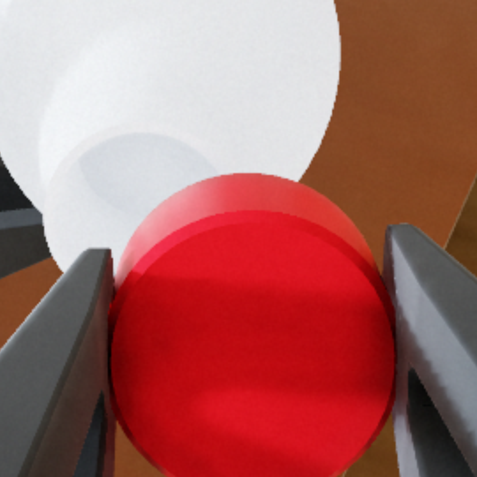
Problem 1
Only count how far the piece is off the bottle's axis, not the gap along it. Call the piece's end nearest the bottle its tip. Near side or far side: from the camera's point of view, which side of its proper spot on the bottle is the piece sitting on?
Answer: Far side
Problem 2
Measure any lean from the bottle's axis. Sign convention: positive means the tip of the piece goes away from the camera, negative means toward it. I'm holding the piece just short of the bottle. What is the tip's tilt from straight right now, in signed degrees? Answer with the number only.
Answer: 5
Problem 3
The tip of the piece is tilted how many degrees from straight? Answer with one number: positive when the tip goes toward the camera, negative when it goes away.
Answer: -5°
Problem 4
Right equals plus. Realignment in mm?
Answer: -12 mm
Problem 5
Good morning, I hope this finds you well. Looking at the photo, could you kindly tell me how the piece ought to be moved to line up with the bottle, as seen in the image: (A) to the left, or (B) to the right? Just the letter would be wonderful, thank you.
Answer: A
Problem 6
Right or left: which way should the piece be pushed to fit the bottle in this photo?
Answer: It should be pushed to the left.
